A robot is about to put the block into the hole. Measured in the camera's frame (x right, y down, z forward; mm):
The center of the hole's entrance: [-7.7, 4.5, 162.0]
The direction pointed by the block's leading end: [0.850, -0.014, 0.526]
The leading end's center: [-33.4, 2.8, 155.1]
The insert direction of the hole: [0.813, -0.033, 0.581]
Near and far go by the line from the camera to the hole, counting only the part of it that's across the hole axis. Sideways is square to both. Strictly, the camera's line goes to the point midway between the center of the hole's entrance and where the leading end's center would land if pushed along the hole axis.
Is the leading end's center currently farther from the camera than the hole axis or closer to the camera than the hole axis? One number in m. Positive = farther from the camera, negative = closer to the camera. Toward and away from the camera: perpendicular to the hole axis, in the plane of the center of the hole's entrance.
0.0092
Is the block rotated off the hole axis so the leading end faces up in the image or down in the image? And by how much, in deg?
1° down
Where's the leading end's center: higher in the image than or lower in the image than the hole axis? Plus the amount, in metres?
0.0029 m higher
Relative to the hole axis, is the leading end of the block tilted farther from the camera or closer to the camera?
closer
